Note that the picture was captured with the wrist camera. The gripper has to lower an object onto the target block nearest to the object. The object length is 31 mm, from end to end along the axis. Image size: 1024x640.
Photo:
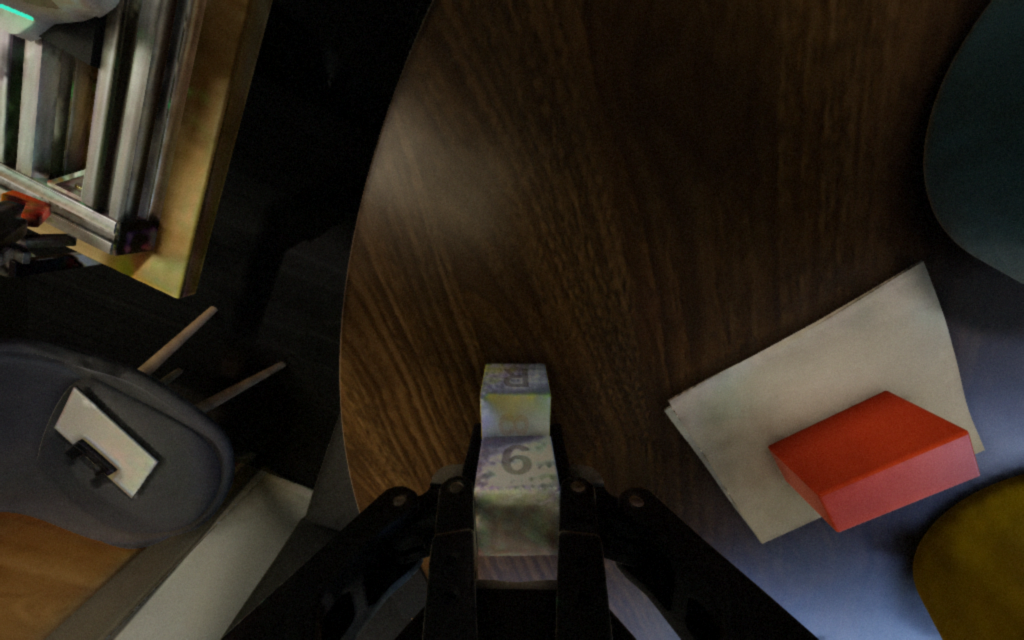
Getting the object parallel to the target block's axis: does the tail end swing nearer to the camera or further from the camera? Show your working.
Leading end at [517, 464]
30 mm back along its center line: [517, 523]
If it were straight, that would be at [517, 528]
The difference has a component of 4.4 px nearer to the camera
At about 2.09 px/mm, that's 4.4 / 2.09 = 2.1 mm
Its tail end leans asin(2.1 / 30) = 4° that way, so its leading end points further from the camera
Answer: further
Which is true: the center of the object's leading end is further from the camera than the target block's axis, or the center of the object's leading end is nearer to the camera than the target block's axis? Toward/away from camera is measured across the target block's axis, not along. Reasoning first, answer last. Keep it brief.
Leading end at [517, 464], target block at [515, 425]
Gap along the axis ≈ 1.5 mm
Pushed straight on, it lands at [516, 461]
Its miss has a component of 36.3 px further from the camera
Scale that way ≈ 1.89 px/mm
Offset = 36.3 / 1.89 = 19.2 mm
Answer: further
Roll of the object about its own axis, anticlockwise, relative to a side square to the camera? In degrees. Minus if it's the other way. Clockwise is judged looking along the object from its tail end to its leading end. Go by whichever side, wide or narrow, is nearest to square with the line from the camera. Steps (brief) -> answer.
Across its leading end, its midline runs from [483, 464] to [550, 463]
Square to the camera, that would run from [483, 464] to [550, 464]
So it's rolled about 1° anticlockwise
Answer: +1
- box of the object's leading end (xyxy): [481, 434, 551, 492]
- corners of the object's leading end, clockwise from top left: [481, 435], [551, 434], [550, 491], [484, 492]
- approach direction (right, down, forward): [0.00, -0.33, 0.94]
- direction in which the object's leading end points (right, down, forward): [0.01, -0.27, 0.96]
